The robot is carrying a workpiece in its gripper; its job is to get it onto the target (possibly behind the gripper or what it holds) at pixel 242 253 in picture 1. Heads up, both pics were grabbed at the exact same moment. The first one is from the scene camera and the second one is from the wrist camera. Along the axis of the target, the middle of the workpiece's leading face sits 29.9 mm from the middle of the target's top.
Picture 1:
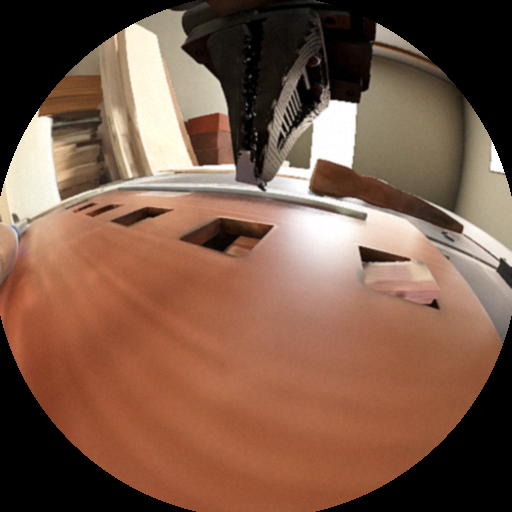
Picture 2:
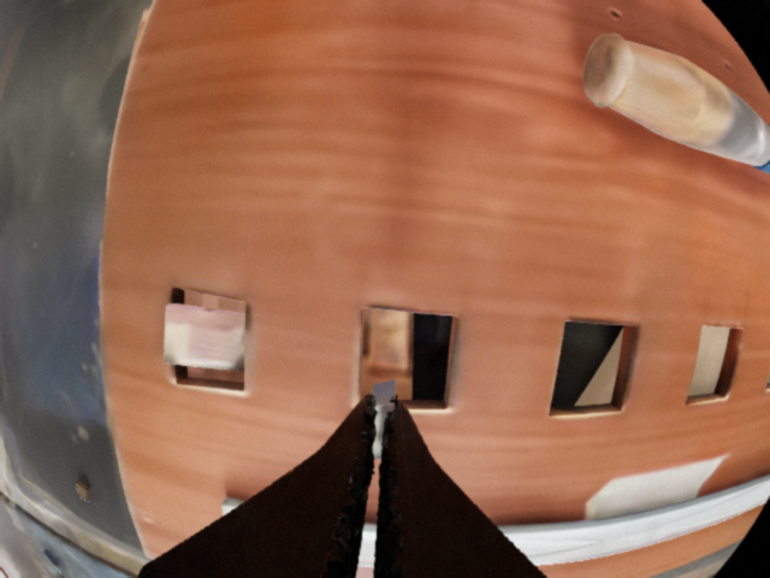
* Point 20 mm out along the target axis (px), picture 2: (385, 370)
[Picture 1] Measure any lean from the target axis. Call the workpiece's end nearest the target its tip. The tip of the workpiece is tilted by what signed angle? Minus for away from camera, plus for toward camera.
+10°
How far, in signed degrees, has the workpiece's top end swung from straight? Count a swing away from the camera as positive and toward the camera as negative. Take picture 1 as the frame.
+10°
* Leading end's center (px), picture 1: (251, 184)
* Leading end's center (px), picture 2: (382, 406)
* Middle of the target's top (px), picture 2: (387, 353)
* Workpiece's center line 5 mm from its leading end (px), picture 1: (253, 173)
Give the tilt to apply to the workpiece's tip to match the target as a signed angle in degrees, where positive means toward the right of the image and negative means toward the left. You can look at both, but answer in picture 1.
+5°
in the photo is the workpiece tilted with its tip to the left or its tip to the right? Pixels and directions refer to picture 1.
left
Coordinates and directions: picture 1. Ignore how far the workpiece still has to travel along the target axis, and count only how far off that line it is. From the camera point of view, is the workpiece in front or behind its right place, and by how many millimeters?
Behind, 6.9 mm
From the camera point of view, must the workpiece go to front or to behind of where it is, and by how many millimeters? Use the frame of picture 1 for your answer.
To front, 6.9 mm
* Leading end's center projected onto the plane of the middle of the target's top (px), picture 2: (385, 373)
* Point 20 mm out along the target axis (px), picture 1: (242, 210)
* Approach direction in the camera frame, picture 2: [0.03, -0.08, 1.00]
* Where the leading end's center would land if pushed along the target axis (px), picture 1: (249, 247)
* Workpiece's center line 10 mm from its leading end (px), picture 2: (380, 427)
